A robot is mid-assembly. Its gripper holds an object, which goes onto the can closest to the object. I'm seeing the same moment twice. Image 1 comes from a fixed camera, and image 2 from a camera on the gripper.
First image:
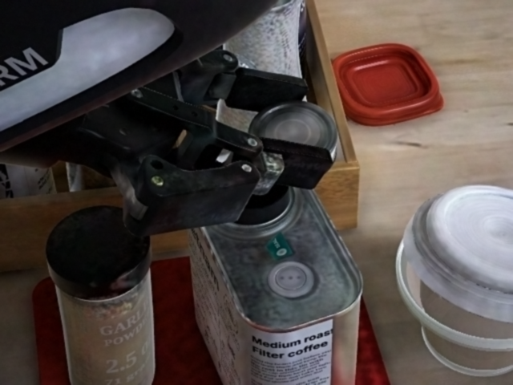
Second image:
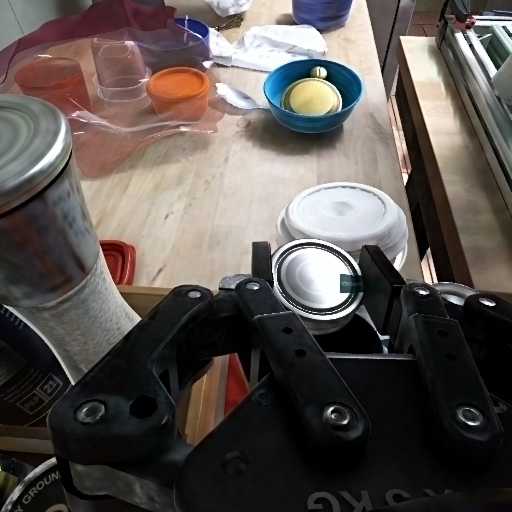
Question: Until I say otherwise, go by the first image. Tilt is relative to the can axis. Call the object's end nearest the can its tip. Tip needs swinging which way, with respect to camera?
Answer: Toward the camera.
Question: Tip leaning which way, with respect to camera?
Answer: Away from the camera.
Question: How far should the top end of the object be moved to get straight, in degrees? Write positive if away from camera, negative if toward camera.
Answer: +7.1°
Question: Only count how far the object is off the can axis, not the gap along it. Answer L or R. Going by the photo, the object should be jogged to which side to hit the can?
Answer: L
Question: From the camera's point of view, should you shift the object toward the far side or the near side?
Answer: The near side
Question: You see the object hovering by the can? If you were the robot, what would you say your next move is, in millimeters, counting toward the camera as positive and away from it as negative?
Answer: +14.9 mm
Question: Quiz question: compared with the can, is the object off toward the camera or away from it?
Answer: Away from it
